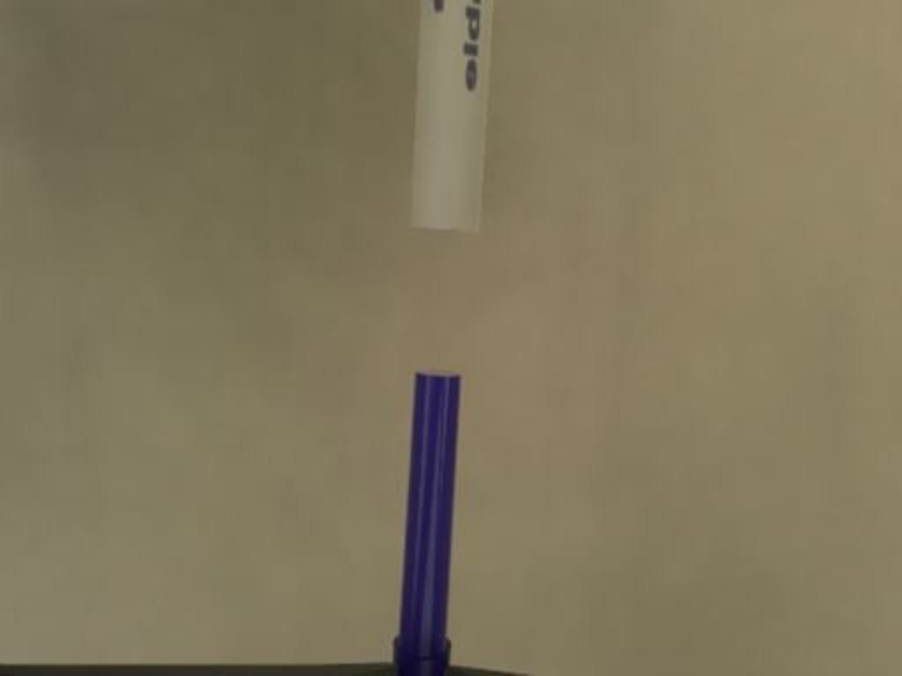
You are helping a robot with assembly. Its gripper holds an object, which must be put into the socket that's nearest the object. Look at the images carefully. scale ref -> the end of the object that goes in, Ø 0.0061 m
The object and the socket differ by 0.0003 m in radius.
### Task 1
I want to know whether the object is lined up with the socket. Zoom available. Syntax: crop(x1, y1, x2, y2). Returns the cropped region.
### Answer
crop(220, 90, 780, 650)
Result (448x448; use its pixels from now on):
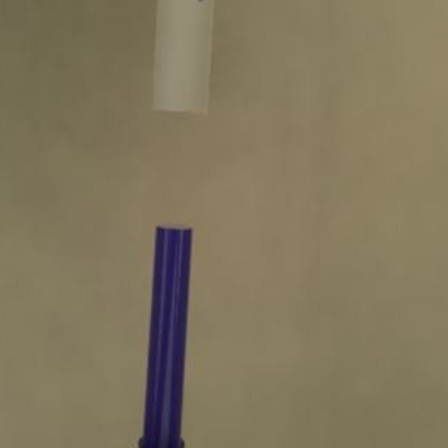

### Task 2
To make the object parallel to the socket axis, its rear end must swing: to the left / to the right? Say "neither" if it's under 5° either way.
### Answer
neither

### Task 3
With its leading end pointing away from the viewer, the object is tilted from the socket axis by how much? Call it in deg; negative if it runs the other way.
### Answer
5

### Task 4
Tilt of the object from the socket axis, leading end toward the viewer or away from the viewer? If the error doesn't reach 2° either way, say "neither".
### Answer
Away
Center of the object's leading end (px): [174, 226]
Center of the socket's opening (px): [179, 111]
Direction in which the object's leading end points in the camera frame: [0.06, -1.00, -0.06]

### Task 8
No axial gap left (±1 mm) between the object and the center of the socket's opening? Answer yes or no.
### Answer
No
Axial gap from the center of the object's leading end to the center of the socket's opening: 18 mm
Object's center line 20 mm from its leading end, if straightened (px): [168, 342]
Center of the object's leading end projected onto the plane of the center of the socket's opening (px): [180, 111]
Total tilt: 5°
